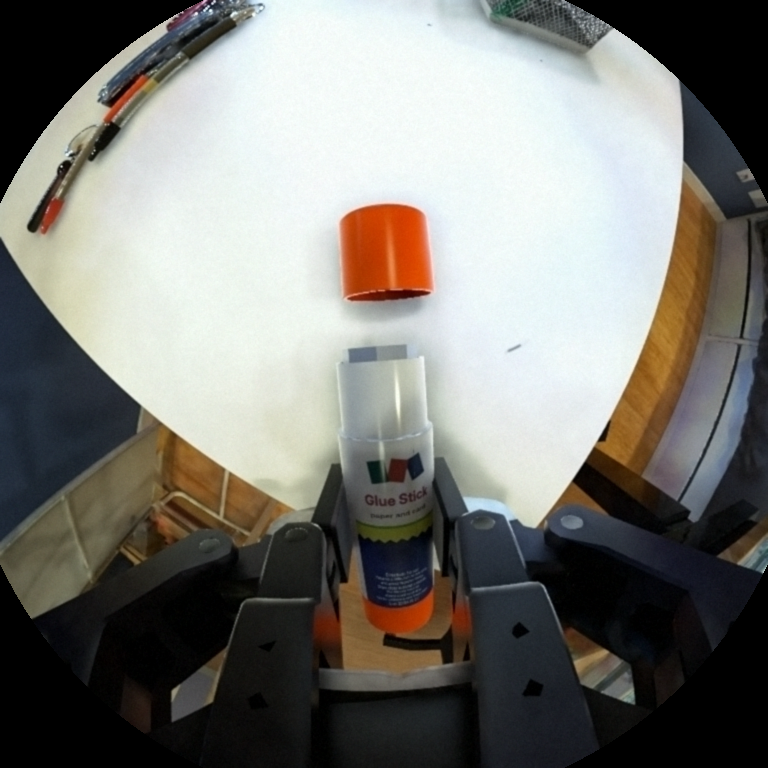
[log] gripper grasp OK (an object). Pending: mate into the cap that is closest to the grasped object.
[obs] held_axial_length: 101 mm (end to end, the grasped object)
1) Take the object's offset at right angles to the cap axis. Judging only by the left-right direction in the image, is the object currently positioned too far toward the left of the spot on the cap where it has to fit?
Yes
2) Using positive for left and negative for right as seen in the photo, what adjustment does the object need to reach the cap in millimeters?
-4.0 mm
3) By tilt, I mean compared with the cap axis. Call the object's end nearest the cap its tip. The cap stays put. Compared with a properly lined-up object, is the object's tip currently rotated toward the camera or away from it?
The tip is rotated 4° away from the camera.
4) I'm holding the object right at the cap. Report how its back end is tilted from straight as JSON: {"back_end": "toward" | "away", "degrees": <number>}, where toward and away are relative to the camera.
{"back_end": "toward", "degrees": 4}
